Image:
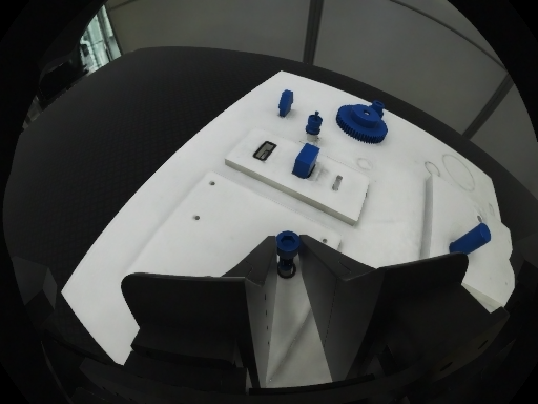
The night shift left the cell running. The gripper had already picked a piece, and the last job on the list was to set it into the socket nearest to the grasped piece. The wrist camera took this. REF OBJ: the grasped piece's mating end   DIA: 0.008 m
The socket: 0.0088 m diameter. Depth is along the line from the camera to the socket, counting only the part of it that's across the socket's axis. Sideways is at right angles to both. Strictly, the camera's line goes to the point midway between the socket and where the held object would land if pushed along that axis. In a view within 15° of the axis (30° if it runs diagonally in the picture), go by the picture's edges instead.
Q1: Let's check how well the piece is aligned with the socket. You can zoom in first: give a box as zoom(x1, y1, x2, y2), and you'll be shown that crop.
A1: zoom(230, 200, 340, 310)
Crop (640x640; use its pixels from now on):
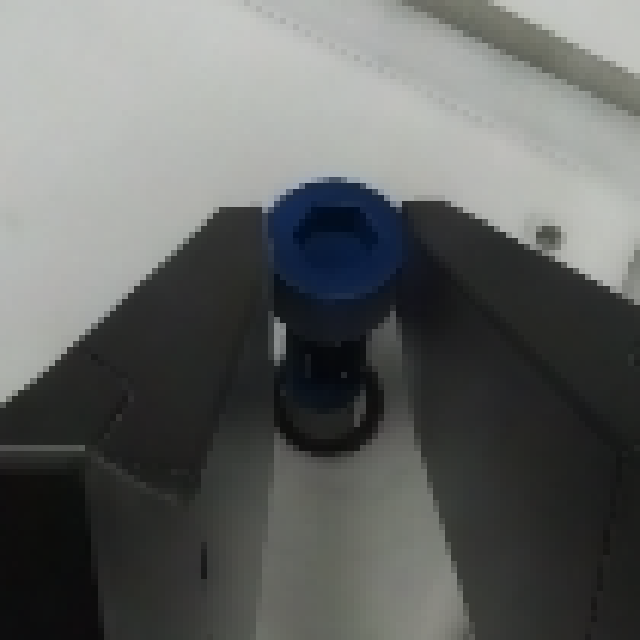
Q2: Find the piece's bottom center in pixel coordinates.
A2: (323, 380)
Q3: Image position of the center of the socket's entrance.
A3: (324, 398)
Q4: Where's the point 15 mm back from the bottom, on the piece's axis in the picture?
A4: (329, 310)
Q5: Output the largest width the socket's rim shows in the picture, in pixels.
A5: 85
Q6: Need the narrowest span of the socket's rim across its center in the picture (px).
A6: 79
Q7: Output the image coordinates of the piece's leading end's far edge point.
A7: (339, 349)
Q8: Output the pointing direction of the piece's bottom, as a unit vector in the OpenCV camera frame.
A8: [0.03, 0.68, 0.73]
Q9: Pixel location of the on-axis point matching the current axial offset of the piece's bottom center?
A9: (326, 395)
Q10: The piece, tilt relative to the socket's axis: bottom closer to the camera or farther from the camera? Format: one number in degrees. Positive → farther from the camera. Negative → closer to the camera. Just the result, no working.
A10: -7
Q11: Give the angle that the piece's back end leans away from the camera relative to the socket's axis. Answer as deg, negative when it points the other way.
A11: 7
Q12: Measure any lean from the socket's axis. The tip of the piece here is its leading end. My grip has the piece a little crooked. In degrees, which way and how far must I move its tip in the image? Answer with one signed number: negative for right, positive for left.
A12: 9°
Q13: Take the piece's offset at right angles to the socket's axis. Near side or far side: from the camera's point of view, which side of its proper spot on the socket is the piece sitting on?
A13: Far side
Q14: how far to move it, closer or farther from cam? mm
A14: closer, 1.3 mm
